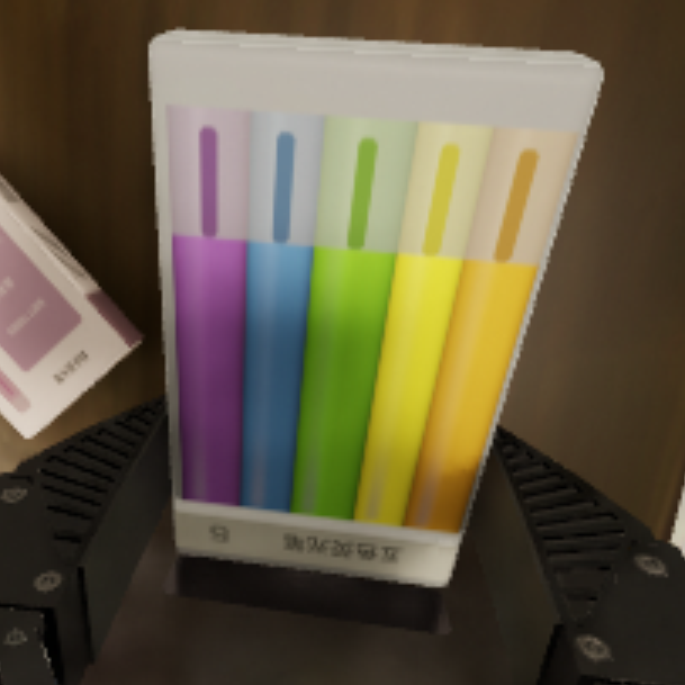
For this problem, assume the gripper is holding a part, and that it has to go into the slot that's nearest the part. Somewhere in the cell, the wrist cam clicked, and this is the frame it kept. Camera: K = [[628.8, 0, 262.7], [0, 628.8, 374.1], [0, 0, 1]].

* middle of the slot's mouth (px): [305, 591]
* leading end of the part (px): [310, 552]
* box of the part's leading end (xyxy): [175, 517, 446, 591]
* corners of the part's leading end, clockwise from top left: [187, 517], [440, 549], [446, 591], [175, 556]
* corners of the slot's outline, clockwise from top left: [178, 553], [441, 590], [453, 636], [159, 593]
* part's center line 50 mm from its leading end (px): [325, 419]
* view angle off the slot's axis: 56°
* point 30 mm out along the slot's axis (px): [315, 503]
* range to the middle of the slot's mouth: 20.5 cm
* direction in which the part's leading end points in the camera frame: [-0.04, 0.84, 0.55]
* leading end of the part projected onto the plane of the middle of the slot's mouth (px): [305, 593]
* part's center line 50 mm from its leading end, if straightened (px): [327, 393]
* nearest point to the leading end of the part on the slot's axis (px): [309, 551]

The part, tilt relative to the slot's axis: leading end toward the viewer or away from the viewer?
away

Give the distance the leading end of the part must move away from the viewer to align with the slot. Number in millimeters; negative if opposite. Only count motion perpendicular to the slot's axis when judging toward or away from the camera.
0.7
